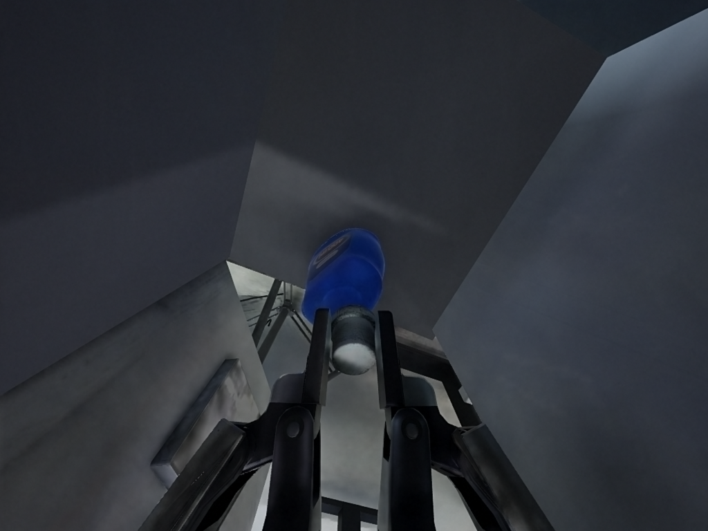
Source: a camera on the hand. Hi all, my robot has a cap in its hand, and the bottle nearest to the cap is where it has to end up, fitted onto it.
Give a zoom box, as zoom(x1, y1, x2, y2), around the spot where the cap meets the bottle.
zoom(310, 280, 410, 380)
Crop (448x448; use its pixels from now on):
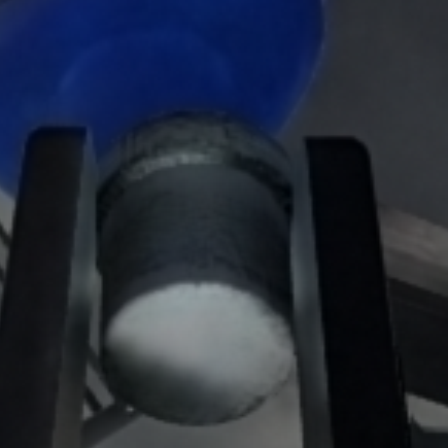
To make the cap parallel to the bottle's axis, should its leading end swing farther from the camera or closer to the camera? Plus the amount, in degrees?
farther, 3°
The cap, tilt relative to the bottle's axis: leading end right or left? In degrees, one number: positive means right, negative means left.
-1
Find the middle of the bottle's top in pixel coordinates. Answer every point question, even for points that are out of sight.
[123, 155]
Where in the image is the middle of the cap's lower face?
[195, 195]
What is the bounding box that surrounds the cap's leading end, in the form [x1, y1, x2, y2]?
[90, 107, 299, 276]
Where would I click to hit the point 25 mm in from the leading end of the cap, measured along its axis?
[197, 361]
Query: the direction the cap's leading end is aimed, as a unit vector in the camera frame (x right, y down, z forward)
[-0.01, -0.40, 0.91]
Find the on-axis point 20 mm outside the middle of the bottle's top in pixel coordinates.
[109, 256]
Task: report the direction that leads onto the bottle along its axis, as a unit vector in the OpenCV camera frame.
[0.00, -0.35, 0.94]
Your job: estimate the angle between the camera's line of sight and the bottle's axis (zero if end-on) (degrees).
33°
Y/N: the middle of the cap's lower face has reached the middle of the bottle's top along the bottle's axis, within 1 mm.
no
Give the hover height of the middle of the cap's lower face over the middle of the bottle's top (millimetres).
8.6 mm
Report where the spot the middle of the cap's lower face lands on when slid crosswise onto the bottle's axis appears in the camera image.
[117, 194]
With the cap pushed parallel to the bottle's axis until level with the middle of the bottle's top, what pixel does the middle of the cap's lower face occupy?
[195, 156]
